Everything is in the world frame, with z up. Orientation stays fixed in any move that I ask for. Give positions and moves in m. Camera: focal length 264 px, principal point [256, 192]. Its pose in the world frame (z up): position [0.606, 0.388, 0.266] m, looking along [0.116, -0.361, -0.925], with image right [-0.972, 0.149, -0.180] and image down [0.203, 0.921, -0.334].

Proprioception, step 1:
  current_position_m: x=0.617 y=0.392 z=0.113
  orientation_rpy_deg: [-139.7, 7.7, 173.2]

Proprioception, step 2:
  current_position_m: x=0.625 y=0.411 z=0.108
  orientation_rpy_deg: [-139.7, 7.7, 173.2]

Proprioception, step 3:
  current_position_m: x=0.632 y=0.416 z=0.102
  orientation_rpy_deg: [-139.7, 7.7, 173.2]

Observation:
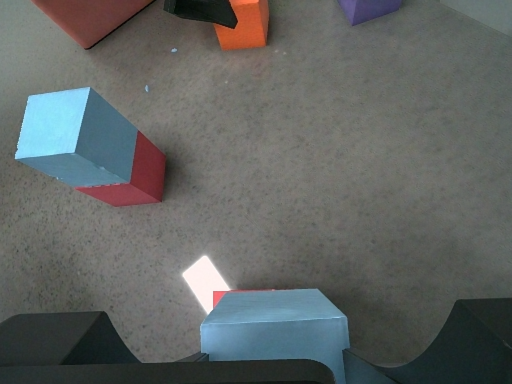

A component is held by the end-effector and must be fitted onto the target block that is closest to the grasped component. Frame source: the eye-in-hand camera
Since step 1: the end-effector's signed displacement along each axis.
x=0.015 y=0.024 z=-0.011

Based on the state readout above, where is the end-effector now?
x=0.632 y=0.416 z=0.102

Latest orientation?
[-139.7, 7.7, 173.2]

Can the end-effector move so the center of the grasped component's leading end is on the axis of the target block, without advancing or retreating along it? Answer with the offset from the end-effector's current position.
x=0.016 y=-0.002 z=0.000
